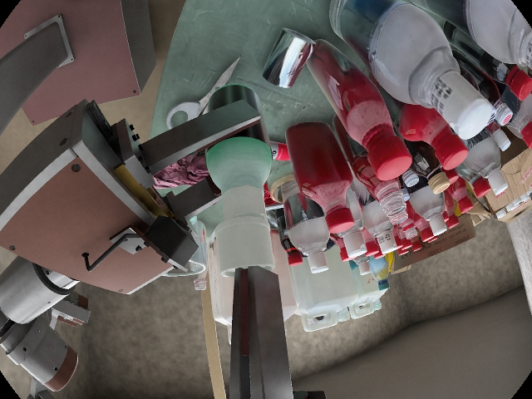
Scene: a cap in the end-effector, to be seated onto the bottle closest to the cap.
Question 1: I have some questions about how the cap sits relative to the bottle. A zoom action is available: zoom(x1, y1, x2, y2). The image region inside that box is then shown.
zoom(190, 190, 290, 290)
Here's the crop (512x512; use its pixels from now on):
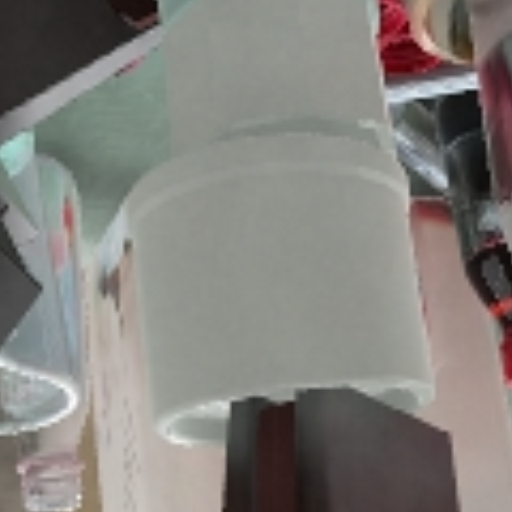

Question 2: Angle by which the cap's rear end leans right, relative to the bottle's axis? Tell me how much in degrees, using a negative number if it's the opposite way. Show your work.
Leading end at (265, 189)
20 mm back along its center line: (287, 363)
If it were straight, that would be at (286, 363)
The difference has a component of 0.7 px right
At about 9.64 px/mm, that's 0.7 / 9.64 = 0.1 mm
Its rear end leans asin(0.1 / 20) = 0° that way
Answer: 0

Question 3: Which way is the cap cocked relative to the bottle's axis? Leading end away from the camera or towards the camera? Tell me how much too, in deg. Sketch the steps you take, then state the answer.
If it were straight, the cap would be seen about 67° from end-on
It's seen about 66° from end-on
Its rear end leans 67 - 66 = 1° towards the camera, so its leading end points away from the camera
Answer: 1° away

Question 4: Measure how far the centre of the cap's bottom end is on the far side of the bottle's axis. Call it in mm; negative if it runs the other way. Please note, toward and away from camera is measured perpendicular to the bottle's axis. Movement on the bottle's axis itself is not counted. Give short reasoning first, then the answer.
Leading end at (265, 189), bottle at (286, 163)
Gap along the axis ≈ 2.9 mm
Pushed straight on, it lands at (262, 165)
Its miss has a component of 0.2 px towards the camera
Scale that way ≈ 3.73 px/mm
Offset = 0.2 / 3.73 = 0.1 mm
Answer: -0.1
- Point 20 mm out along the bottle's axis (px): (309, 334)
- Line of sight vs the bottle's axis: 65°
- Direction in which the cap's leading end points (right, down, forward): [-0.16, -0.85, 0.50]
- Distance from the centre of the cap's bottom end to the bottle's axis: 2.7 mm
